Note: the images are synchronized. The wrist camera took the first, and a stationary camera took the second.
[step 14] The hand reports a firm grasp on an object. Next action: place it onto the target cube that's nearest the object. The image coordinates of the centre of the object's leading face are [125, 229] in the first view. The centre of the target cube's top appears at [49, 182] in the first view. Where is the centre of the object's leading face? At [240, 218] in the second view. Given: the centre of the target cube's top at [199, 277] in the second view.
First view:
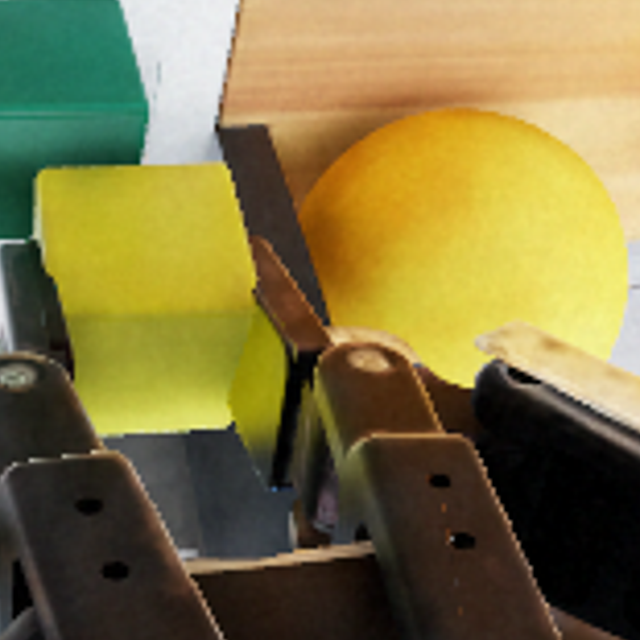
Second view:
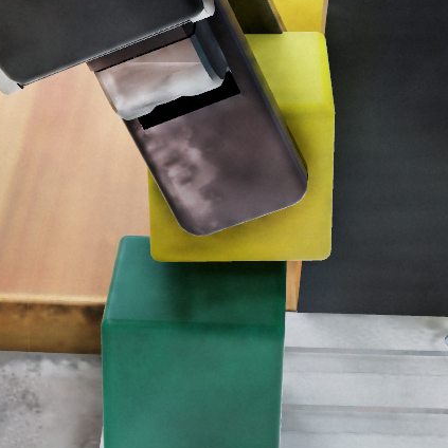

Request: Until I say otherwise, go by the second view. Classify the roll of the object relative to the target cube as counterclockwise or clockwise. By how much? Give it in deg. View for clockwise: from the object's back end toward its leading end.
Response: counterclockwise, 2°
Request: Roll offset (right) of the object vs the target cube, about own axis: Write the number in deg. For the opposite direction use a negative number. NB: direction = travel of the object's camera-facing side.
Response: 2
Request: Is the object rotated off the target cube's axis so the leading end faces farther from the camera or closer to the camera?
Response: farther
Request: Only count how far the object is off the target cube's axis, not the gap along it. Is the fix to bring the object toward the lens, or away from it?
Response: Toward the lens, 11.9 mm.
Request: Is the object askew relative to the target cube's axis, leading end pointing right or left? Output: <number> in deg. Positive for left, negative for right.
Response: -3
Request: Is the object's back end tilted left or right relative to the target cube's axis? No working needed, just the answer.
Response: left
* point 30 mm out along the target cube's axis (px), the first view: [73, 340]
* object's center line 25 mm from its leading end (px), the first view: [146, 355]
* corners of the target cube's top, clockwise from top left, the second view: [121, 228], [287, 238], [285, 331], [101, 320]
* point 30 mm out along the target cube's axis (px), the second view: [205, 116]
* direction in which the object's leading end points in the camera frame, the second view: [0.02, 0.86, 0.50]
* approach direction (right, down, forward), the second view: [-0.04, 0.88, 0.47]
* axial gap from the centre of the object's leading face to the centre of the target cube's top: 5.0 mm
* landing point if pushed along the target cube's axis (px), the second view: [238, 243]
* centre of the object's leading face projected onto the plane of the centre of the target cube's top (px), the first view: [120, 205]
